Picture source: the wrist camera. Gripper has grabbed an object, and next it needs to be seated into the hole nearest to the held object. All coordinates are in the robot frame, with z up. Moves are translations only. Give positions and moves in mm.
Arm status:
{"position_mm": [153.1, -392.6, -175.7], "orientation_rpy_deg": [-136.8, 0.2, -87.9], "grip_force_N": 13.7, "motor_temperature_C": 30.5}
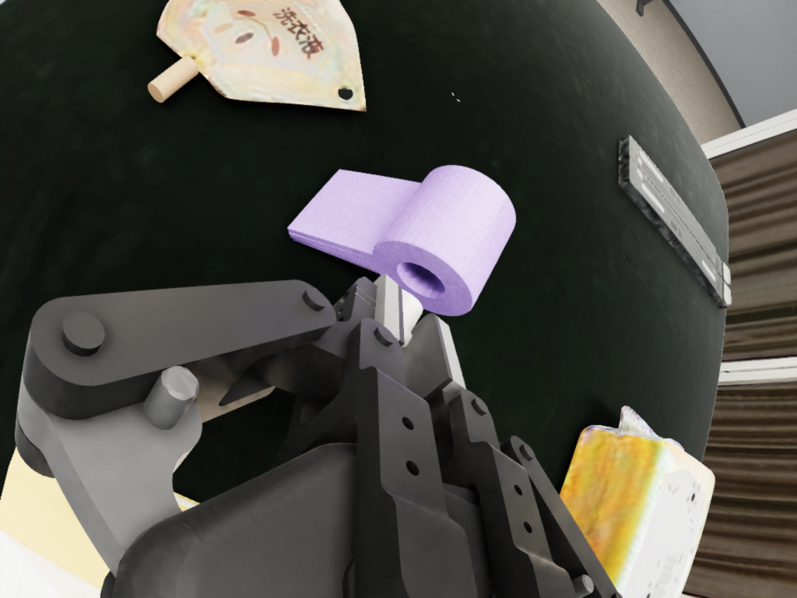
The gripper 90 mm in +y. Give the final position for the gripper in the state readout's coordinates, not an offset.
[153.1, -302.6, -175.7]

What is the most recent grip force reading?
13.7 N
